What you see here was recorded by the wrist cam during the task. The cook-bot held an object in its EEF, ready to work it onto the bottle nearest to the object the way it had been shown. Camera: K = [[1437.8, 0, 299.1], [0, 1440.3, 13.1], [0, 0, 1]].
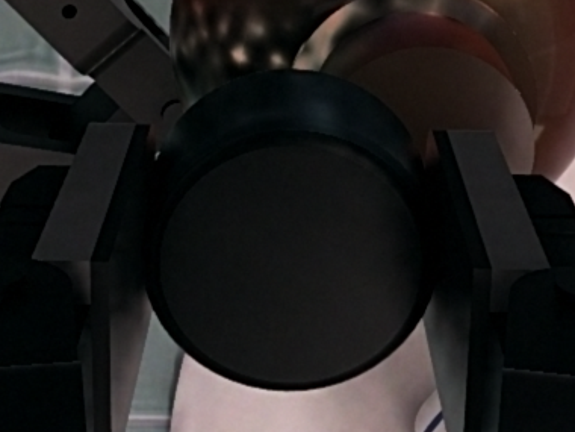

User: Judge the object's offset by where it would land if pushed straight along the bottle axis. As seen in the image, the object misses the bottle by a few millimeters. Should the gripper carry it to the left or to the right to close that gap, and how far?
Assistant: To the right, 15.8 mm
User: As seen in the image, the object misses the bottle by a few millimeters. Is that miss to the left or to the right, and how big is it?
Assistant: To the left, 15.8 mm
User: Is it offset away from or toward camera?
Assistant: Away
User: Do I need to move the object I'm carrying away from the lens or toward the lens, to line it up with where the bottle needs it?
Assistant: I need to move it toward the lens.
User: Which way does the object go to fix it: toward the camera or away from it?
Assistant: Toward the camera, 1.0 mm.
